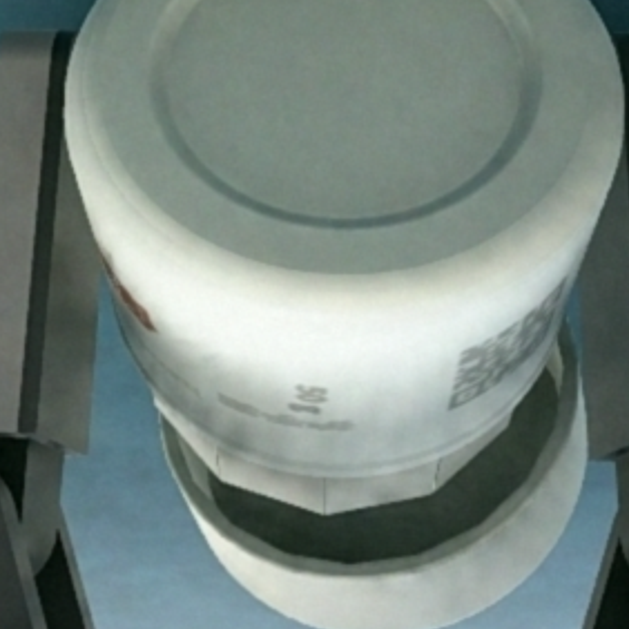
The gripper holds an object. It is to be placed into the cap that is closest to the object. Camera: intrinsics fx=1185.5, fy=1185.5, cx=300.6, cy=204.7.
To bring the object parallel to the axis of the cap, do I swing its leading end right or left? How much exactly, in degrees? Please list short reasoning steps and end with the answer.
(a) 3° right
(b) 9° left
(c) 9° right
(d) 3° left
Leading end at x=335, y=324
30 mm back along its center line: x=339, y=185
If it were straight, that would be at x=284, y=170
The difference has a component of 47.5 px right
At about 10.01 px/mm, that's 47.5 / 10.01 = 4.7 mm
Its tail end leans asin(4.7 / 30) = 9° that way, so its leading end points left
=> c

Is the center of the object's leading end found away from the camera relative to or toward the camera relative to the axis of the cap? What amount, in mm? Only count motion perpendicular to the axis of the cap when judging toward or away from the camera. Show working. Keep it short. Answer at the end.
Leading end at x=335, y=324, cap at x=361, y=372
Gap along the axis ≈ 6.4 mm
Pushed straight in, it lands at x=344, y=351
Its miss has a component of 25.5 px away from the camera
Scale that way ≈ 7.01 px/mm
Offset = 25.5 / 7.01 = 3.6 mm
=> away, 3.6 mm

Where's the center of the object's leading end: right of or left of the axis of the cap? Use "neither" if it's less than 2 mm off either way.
neither

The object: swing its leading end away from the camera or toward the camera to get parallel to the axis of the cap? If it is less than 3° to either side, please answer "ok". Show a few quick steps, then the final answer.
If it were straight, the object would be seen about 33° from end-on
It's seen about 27° from end-on
Its tail end leans 33 - 27 = 6° toward the camera, so its leading end points away from the camera
=> toward
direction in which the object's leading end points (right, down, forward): [0.01, 0.54, 0.84]
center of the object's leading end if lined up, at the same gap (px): x=353, y=346
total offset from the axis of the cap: 3.8 mm
